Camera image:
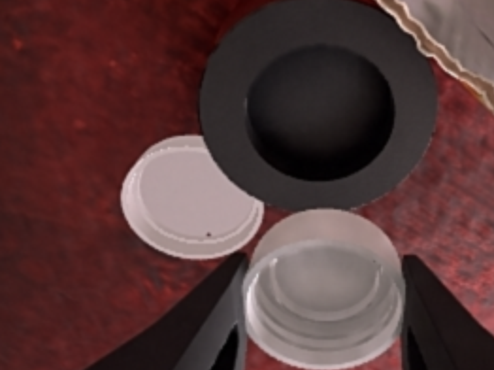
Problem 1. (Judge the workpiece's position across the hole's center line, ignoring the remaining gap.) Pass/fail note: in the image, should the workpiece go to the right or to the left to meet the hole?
To the right
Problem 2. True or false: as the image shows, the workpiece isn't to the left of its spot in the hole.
False
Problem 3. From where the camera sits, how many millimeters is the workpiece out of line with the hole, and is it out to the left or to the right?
2 mm, to the left
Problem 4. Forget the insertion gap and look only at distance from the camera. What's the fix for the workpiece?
Move it toward the camera.
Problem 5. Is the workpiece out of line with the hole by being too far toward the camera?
No
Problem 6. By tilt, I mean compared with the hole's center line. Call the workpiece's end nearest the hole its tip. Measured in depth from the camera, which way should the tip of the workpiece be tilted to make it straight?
Toward the camera
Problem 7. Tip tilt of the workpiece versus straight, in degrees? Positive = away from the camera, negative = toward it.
+5.0°
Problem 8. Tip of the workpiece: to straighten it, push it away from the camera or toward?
Toward
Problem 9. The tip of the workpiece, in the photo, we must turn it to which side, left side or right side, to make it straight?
left
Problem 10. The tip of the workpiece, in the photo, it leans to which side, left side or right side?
right
